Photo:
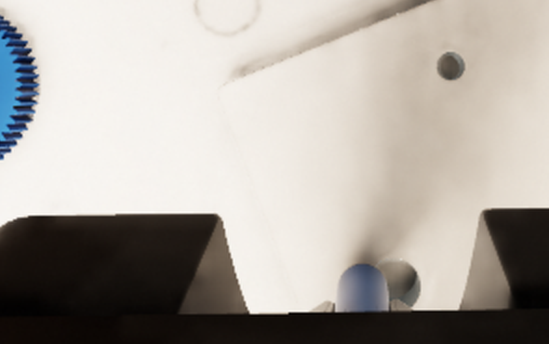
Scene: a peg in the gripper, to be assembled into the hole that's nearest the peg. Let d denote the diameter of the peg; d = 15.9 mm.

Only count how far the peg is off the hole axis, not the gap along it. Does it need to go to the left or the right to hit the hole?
right
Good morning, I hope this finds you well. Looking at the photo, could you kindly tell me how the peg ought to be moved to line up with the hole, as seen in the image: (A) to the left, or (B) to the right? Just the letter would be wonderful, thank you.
B
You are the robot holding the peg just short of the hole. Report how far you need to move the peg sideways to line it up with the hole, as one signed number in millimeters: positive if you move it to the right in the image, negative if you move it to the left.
+10.0 mm
